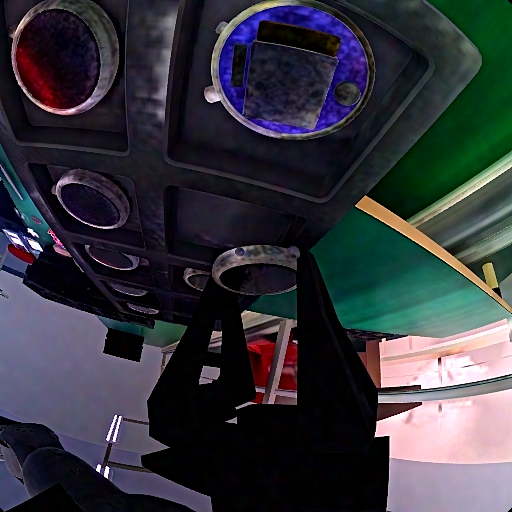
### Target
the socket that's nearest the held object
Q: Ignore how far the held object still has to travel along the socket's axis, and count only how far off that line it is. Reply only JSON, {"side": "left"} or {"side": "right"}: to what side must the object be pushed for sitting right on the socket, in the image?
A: {"side": "left"}

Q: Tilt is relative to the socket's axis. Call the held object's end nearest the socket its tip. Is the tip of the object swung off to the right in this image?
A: No.

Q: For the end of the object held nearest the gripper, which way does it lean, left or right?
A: right

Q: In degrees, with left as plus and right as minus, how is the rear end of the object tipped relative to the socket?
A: -4.6°
